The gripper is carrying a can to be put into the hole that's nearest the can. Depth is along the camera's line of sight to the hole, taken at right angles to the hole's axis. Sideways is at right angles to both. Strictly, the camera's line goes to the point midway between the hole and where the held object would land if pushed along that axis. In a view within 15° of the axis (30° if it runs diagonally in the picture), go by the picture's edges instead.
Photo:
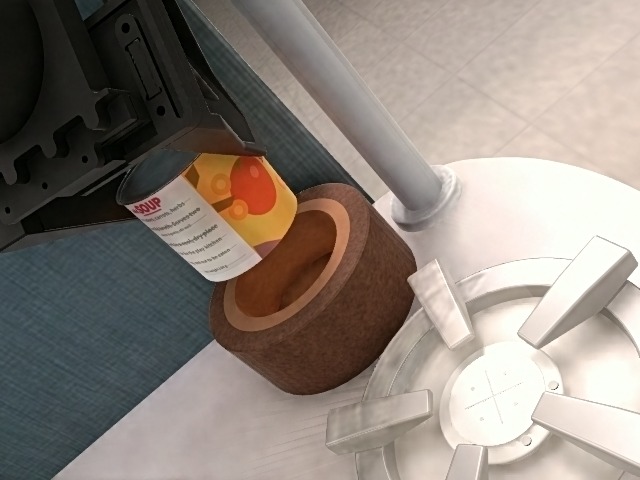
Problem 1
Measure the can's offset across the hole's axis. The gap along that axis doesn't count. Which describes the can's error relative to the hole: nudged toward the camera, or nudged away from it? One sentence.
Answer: It's nudged away from the camera.
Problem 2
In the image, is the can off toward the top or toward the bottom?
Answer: Bottom
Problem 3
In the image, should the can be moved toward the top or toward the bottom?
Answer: Top
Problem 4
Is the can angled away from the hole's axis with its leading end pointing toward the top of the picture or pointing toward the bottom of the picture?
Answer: down
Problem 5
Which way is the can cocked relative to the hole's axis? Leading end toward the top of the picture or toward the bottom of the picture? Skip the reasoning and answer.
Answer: down
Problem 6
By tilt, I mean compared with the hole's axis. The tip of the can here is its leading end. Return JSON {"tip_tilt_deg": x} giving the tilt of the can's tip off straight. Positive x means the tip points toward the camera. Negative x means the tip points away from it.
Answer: {"tip_tilt_deg": 2}
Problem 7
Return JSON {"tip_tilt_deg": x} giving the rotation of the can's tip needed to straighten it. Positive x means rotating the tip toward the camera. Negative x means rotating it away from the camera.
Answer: {"tip_tilt_deg": -2}
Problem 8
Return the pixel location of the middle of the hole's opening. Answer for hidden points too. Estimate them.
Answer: (283, 261)
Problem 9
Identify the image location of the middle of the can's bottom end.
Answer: (248, 234)
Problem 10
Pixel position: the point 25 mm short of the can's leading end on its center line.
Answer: (214, 198)
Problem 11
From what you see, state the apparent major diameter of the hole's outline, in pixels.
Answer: 131
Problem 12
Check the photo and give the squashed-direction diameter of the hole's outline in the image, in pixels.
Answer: 68
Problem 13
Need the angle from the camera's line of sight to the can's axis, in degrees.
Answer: 65
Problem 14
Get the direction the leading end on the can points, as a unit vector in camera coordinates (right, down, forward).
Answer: [0.57, 0.65, 0.50]
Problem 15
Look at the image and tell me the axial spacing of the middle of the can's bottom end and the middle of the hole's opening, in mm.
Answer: 23.7
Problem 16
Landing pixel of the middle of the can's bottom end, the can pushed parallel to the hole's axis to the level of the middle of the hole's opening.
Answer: (279, 262)
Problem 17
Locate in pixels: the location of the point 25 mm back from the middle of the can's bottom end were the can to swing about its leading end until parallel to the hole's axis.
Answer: (212, 201)
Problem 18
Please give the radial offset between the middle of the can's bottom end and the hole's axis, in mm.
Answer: 3.2
